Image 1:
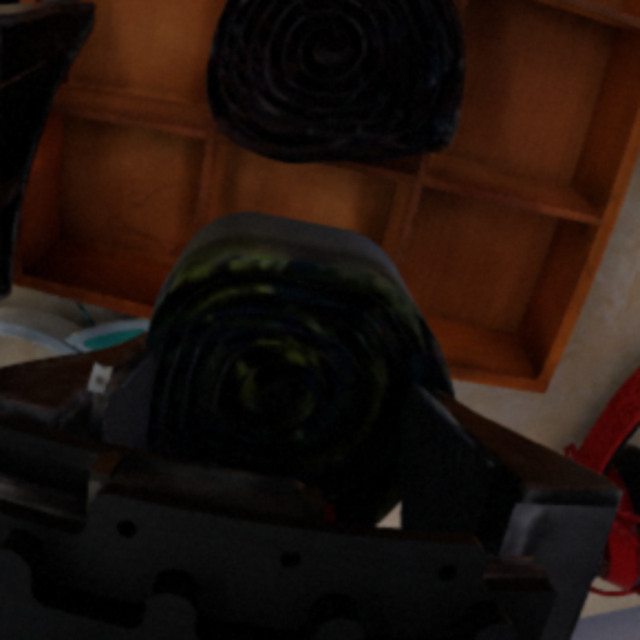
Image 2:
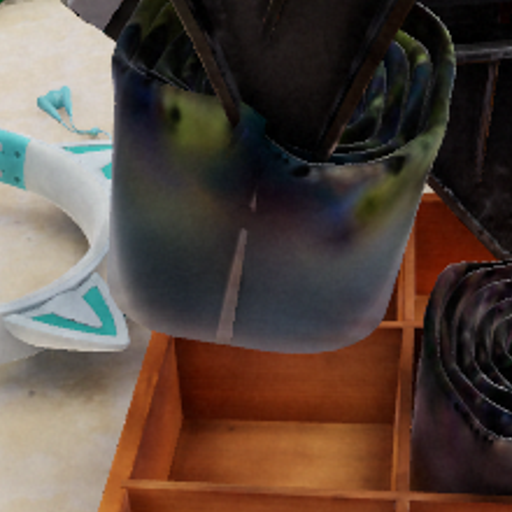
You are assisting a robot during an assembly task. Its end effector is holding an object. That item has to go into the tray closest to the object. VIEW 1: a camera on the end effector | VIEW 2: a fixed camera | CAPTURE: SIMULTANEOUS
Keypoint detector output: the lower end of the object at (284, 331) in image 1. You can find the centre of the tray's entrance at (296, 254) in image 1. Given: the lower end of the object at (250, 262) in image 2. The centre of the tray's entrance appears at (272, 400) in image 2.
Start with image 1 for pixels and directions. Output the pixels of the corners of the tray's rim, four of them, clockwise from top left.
(214, 141), (415, 182), (368, 352), (190, 316)
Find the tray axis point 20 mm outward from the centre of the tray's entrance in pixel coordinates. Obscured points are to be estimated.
(292, 275)
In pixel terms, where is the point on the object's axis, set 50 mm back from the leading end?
(283, 398)
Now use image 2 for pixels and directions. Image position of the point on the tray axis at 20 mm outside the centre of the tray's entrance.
(270, 351)
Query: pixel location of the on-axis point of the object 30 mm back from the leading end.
(267, 170)
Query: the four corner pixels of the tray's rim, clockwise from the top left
(170, 326), (403, 327), (398, 493), (127, 481)
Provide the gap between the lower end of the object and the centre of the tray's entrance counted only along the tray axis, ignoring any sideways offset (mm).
53.3 mm
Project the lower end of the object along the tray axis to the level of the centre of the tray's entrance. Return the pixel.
(257, 402)
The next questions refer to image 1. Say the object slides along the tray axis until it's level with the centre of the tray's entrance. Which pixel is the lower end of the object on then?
(296, 264)
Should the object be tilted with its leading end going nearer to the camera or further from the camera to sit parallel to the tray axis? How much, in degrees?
nearer, 11.0°
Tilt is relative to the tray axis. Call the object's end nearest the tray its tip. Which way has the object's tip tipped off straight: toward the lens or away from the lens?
Away from the lens, by 11.0°.
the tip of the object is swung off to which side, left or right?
left
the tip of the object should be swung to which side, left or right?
right
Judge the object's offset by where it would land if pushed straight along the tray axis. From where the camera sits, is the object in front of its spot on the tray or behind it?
behind
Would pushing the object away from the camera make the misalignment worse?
Yes
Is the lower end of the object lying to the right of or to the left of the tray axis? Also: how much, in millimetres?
right, 1.0 mm
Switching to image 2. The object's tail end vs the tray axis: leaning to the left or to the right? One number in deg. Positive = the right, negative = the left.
+10.6
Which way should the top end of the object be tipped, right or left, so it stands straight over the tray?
It should be tipped left.
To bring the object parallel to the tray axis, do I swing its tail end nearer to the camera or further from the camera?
further
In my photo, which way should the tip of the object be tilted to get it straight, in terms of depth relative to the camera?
Toward the camera
